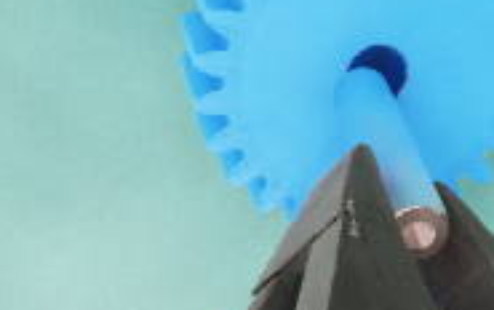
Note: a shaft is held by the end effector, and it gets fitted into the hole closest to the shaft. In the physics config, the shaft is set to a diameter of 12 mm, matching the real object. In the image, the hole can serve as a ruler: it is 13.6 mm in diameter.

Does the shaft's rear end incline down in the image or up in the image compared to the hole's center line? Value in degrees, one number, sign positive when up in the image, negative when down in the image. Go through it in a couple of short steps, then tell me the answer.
Leading end at (359, 92)
50 mm back along its center line: (417, 235)
If it were straight, that would be at (441, 200)
The difference has a component of 34.6 px down in the image
At about 5.31 px/mm, that's 34.6 / 5.31 = 6.5 mm
Its rear end leans asin(6.5 / 50) = 7° that way, so its leading end points up in the image
Answer: -7
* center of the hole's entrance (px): (378, 76)
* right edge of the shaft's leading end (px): (387, 90)
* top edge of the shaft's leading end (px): (361, 66)
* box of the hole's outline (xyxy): [348, 46, 407, 105]
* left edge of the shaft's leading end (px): (331, 93)
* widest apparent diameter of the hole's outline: 62 px
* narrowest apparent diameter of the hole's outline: 55 px
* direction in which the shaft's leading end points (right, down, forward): [-0.13, -0.50, 0.86]
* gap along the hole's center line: 6.2 mm
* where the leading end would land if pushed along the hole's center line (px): (352, 81)
